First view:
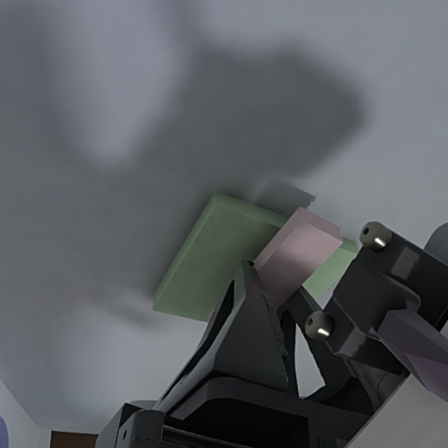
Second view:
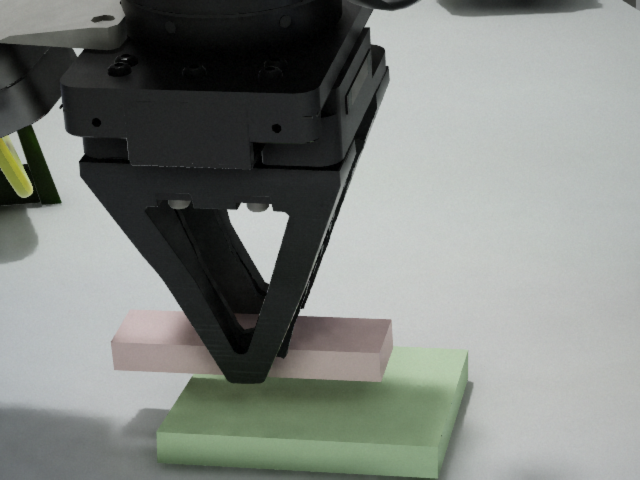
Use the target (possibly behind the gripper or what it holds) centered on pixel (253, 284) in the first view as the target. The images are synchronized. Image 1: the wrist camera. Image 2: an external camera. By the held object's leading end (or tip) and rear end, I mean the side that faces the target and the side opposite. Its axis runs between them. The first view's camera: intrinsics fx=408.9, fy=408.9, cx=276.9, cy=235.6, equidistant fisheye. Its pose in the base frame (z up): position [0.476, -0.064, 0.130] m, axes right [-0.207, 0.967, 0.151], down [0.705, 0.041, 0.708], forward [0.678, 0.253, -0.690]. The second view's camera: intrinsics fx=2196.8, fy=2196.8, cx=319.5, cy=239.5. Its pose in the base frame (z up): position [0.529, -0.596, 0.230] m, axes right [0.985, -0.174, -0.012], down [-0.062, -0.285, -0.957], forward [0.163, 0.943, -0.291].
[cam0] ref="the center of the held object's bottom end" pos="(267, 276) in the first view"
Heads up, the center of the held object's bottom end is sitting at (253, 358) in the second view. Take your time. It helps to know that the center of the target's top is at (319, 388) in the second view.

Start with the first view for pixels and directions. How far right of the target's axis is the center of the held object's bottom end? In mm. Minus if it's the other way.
7
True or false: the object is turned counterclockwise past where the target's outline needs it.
False
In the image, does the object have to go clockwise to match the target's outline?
No.
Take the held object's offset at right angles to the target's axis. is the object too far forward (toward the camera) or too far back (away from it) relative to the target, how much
too far forward, 17 mm
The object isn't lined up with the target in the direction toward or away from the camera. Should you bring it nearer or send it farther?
Farther
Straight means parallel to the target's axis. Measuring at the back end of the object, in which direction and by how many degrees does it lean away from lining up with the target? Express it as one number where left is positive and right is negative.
+7°
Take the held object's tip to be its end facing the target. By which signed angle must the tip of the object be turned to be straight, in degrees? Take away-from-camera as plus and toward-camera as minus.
-7°
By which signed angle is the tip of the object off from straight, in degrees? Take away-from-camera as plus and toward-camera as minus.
+7°
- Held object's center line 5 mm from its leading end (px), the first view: (267, 284)
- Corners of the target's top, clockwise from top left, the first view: (215, 204), (362, 255), (278, 336), (151, 310)
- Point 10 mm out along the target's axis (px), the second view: (319, 355)
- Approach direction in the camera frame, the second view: [0.01, 0.96, 0.29]
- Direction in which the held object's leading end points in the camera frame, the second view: [0.06, 0.90, 0.43]
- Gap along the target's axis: 9 mm
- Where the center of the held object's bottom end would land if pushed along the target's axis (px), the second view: (254, 390)
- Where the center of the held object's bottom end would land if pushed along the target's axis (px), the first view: (264, 259)
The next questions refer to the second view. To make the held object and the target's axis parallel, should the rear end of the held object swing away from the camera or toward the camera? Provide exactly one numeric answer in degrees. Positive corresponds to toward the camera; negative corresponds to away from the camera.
-9
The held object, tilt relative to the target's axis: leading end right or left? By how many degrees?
Right, 3°
